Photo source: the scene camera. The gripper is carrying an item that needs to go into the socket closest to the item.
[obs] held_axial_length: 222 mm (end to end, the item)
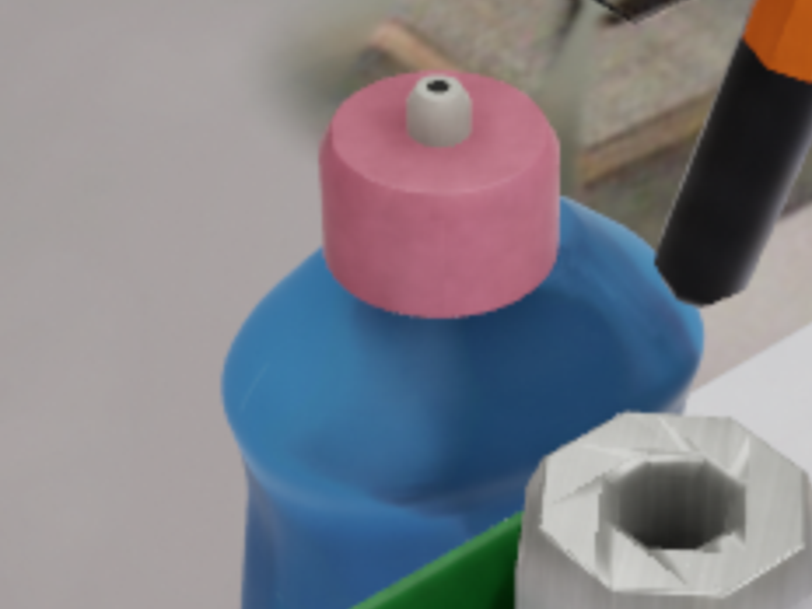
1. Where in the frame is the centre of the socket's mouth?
[673, 499]

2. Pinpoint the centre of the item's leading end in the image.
[693, 285]

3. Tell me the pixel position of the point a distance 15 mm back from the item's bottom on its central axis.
[746, 158]

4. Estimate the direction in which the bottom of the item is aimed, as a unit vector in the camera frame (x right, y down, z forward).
[-0.25, 0.56, 0.79]

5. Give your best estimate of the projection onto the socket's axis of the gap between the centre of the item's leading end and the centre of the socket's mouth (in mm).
22

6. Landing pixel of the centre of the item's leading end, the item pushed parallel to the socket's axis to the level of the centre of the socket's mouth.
[680, 505]

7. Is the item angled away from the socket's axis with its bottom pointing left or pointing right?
Left

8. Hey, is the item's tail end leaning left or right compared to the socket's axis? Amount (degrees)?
12° right

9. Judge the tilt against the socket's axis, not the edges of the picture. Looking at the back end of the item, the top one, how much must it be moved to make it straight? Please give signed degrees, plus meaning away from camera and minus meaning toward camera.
+15°

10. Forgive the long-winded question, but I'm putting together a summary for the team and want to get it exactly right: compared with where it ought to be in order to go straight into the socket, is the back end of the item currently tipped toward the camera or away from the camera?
Toward

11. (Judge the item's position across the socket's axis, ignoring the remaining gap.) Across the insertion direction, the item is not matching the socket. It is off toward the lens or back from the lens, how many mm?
Toward the lens, 1 mm.

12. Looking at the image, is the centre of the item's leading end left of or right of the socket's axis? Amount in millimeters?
1 mm right

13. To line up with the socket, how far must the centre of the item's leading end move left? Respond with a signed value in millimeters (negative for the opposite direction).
1
